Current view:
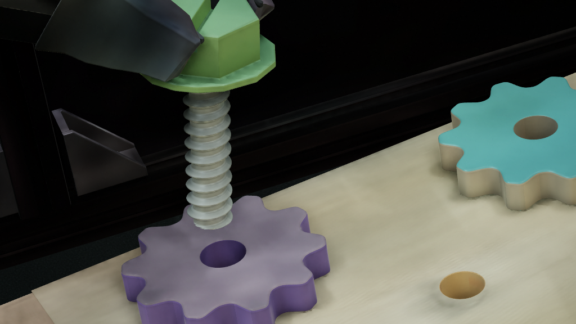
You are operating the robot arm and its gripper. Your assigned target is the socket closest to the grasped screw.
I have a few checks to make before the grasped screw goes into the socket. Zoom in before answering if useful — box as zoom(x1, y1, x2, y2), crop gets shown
zoom(100, 80, 330, 310)
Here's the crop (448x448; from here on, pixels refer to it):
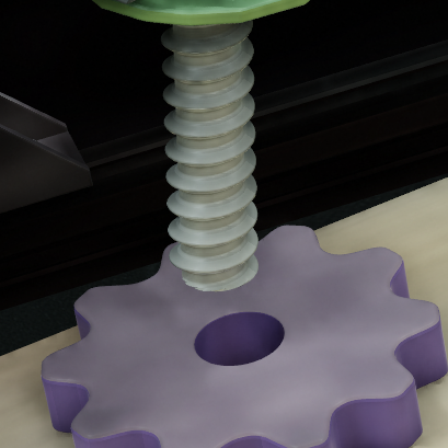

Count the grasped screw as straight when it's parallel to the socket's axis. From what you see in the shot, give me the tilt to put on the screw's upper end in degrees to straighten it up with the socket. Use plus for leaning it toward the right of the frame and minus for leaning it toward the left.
-8°

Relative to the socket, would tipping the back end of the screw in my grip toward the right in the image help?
No

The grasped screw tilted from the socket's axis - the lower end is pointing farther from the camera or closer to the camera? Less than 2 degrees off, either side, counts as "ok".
closer

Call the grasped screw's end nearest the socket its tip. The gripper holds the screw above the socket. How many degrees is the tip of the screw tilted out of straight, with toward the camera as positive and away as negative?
+2°

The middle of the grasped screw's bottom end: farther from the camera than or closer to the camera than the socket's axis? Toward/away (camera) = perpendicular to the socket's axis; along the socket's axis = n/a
farther

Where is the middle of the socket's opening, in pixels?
[239, 337]

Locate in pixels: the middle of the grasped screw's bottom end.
[218, 272]

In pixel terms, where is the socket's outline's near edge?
[244, 363]

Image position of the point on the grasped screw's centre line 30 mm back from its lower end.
[212, 70]

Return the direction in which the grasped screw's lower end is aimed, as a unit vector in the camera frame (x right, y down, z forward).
[0.01, 0.87, 0.49]

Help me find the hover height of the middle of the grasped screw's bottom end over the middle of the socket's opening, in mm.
10 mm

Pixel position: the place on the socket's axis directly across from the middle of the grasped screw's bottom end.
[226, 276]

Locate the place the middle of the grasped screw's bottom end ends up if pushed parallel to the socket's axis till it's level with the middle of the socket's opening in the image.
[230, 334]

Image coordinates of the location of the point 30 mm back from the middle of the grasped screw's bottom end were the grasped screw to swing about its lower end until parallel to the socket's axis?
[180, 80]
